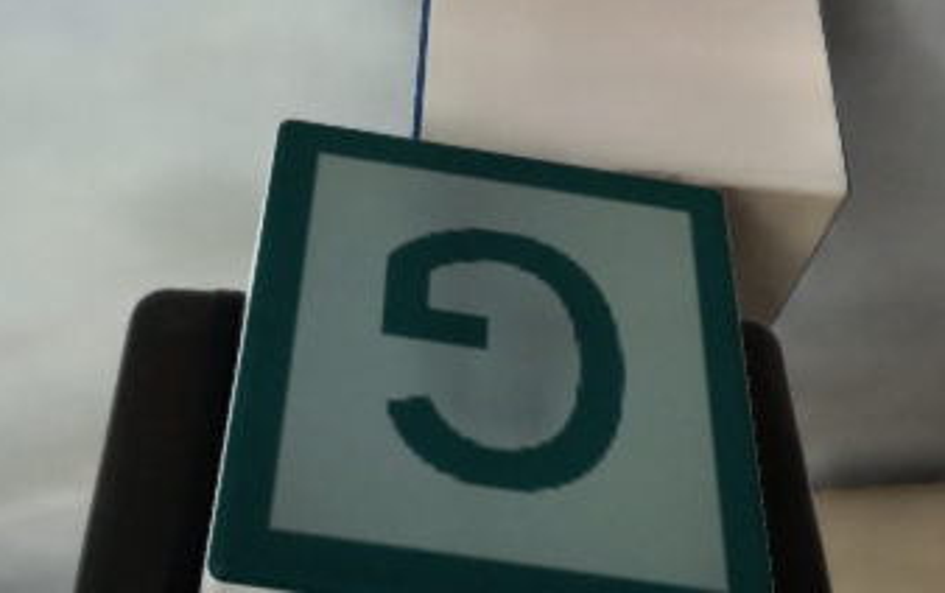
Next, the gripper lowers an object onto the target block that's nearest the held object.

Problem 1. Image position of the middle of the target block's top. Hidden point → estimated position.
[597, 280]
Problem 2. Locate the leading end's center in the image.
[459, 270]
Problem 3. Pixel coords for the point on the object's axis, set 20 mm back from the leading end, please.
[448, 539]
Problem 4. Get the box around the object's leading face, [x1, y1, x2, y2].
[238, 110, 727, 396]
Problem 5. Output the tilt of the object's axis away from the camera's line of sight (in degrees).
57°
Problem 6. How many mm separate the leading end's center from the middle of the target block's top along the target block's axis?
1.8 mm
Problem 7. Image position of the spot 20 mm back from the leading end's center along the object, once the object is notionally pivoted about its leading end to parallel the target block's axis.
[445, 549]
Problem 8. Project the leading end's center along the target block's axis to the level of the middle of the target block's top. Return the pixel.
[460, 249]
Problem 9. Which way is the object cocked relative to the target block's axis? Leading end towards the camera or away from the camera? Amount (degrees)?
away, 5°
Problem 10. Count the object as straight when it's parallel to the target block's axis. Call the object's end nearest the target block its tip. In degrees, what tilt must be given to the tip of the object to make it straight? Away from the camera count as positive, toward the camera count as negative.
-5°
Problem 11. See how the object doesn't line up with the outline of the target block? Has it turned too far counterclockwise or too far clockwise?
clockwise
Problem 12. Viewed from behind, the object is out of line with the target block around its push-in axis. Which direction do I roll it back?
Counterclockwise
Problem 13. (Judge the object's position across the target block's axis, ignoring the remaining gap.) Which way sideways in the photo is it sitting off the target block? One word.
left
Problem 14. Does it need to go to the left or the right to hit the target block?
right
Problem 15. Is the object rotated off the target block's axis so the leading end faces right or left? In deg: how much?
left, 1°
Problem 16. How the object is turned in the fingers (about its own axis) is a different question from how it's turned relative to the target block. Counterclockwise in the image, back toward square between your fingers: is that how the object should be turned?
Yes
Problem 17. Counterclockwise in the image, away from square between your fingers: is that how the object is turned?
No
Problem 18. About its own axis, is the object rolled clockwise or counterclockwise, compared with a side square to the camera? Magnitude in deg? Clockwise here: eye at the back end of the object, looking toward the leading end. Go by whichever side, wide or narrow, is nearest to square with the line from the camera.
clockwise, 11°
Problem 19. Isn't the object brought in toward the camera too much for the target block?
Yes
